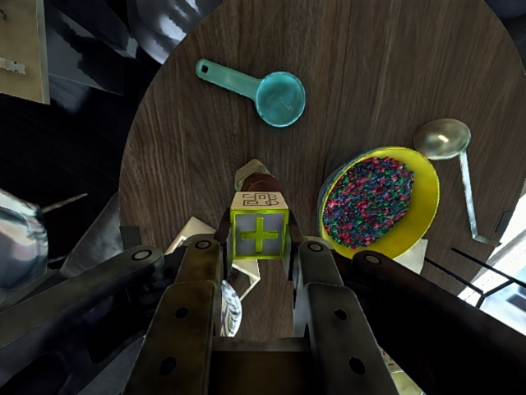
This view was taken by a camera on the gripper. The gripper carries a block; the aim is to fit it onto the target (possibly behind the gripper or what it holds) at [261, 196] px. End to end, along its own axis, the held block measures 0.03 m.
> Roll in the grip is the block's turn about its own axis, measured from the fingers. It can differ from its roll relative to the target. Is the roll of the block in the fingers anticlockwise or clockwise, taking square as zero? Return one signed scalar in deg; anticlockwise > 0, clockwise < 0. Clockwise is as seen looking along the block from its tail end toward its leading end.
2

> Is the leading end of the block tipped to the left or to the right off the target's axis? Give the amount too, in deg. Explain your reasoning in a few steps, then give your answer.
Leading end at (258, 212)
30 mm back along its center line: (258, 236)
If it were straight, that would be at (264, 235)
The difference has a component of 5.6 px to the left
At about 1.98 px/mm, that's 5.6 / 1.98 = 2.8 mm
Its tail end leans asin(2.8 / 30) = 5° that way, so its leading end points to the right
Final answer: Right, 5°

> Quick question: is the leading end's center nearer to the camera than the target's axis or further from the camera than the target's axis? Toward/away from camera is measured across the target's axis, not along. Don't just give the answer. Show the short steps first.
Leading end at (258, 212), target at (261, 196)
Gap along the axis ≈ 60.6 mm
Pushed straight on, it lands at (251, 189)
Its miss has a component of 10.3 px nearer to the camera
Scale that way ≈ 0.96 px/mm
Offset = 10.3 / 0.96 = 10.7 mm
Final answer: Nearer

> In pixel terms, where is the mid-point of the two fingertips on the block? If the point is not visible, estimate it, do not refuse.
(258, 223)

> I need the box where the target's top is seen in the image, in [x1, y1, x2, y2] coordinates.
[239, 174, 283, 216]

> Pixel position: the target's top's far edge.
(268, 215)

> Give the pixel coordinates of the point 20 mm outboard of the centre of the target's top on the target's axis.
(264, 202)

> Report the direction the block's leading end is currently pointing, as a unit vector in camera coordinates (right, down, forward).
[-0.04, -0.31, 0.95]

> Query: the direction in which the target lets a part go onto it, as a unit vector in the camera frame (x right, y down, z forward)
[-0.14, -0.30, 0.94]

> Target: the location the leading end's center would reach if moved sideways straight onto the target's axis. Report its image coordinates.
(273, 222)
